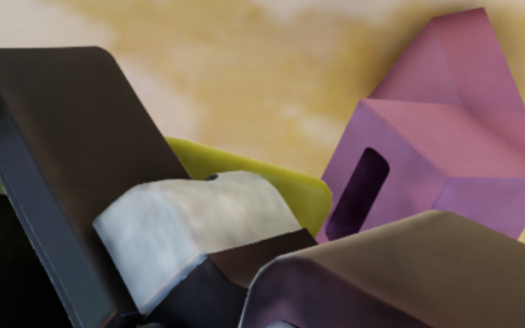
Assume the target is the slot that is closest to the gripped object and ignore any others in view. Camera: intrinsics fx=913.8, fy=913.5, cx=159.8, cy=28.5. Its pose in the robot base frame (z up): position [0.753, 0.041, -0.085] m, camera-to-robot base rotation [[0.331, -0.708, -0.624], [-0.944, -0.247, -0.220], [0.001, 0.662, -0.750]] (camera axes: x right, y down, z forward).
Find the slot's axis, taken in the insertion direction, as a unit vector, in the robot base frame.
[-0.14, -0.93, -0.35]
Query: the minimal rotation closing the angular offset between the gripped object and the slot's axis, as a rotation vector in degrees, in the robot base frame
[10, -3, 4]
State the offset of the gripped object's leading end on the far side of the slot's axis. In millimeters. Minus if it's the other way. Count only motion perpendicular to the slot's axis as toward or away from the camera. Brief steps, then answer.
Leading end at [320, 222], slot at [356, 201]
Gap along the axis ≈ 10.8 mm
Pushed straight in, it lands at [367, 220]
Its miss has a component of 10.4 px to the near side
Scale that way ≈ 4.43 px/mm
Offset = 10.4 / 4.43 = 2.3 mm
Answer: -2.3
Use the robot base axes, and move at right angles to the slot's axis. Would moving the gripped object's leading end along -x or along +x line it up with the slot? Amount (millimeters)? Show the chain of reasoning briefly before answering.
Move toward the bottom of the picture ≈ -3.3 mm, along [-0.56, -0.22, 0.80]
Move to the far side ≈ 2.3 mm, along [-0.82, 0.30, -0.49]
x: -3.3 × -0.56 + 2.3 × -0.82 = 0.0 mm
Answer: 0.0 mm
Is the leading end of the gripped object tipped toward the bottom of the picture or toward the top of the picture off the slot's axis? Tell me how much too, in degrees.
Down, 11 deg
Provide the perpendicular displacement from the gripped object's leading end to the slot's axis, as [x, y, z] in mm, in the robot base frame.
[-0.1, 1.4, -3.8]
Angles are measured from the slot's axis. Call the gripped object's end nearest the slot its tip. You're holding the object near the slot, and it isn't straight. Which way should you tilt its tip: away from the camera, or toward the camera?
away
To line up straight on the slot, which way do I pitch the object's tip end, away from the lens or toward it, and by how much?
Away from the lens, 2°
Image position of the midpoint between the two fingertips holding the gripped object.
[2, 109]
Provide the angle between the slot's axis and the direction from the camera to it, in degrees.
44 deg
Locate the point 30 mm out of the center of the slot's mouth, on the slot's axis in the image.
[213, 202]
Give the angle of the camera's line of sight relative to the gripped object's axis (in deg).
49 deg
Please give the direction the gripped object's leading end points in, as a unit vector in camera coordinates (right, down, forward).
[0.84, 0.27, 0.47]
